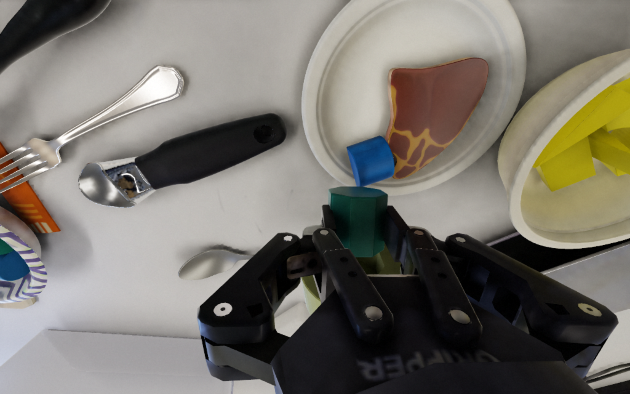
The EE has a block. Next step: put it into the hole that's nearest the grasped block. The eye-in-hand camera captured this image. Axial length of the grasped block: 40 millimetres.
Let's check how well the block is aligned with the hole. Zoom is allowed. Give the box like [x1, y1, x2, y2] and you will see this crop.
[270, 190, 410, 330]
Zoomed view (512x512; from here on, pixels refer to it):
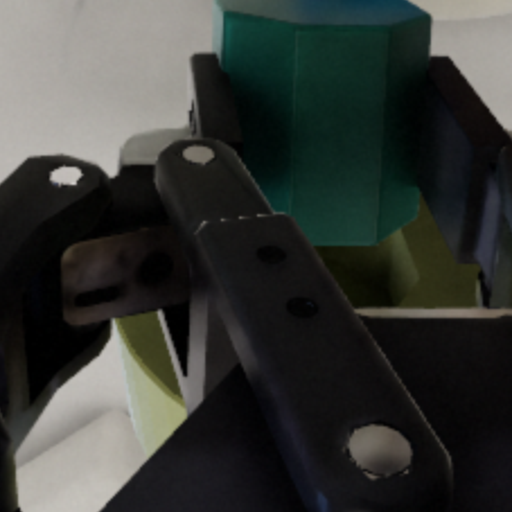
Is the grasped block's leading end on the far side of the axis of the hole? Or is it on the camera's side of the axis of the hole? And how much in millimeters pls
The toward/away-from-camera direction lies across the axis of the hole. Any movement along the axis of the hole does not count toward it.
0 mm
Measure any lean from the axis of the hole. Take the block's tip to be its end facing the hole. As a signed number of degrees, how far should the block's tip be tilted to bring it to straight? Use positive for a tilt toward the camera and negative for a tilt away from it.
-22°
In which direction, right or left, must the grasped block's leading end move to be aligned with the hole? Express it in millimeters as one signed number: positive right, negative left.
0
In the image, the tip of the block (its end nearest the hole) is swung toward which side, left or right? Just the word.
left
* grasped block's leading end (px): [309, 203]
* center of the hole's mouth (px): [306, 255]
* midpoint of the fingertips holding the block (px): [312, 95]
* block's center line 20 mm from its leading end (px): [314, 106]
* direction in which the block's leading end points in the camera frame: [-0.01, 0.97, 0.22]
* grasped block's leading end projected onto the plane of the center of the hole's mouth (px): [308, 253]
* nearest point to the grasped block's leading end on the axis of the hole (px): [307, 205]
